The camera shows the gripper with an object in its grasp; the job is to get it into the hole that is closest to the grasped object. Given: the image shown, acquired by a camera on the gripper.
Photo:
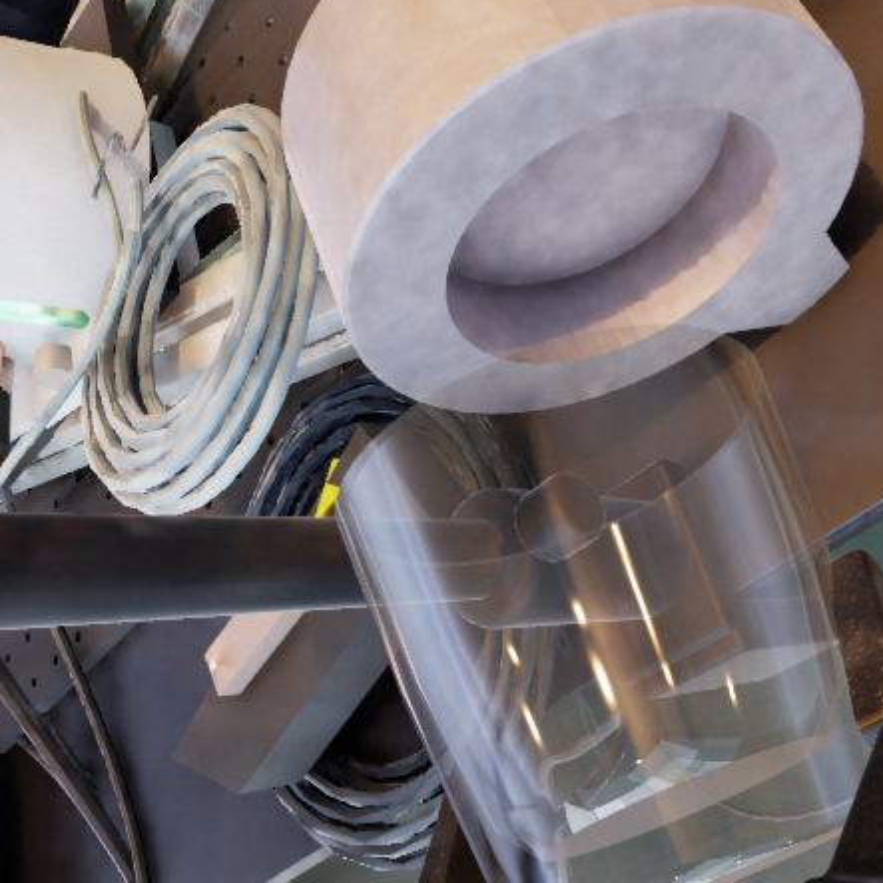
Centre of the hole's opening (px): x=619, y=250
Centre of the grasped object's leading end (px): x=559, y=461
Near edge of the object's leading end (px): x=488, y=364
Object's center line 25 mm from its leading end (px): x=608, y=591
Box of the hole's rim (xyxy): [445, 104, 781, 363]
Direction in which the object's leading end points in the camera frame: [-0.36, -0.82, 0.45]
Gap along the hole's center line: 49.9 mm
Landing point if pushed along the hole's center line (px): x=465, y=253
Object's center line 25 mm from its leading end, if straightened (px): x=616, y=587
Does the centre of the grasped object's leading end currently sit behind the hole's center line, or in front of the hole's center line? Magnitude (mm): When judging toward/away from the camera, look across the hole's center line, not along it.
22.3 mm in front
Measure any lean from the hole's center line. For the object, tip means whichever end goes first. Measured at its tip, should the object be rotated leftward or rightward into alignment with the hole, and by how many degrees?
Leftward, 3°
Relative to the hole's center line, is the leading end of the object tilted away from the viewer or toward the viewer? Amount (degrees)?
0°
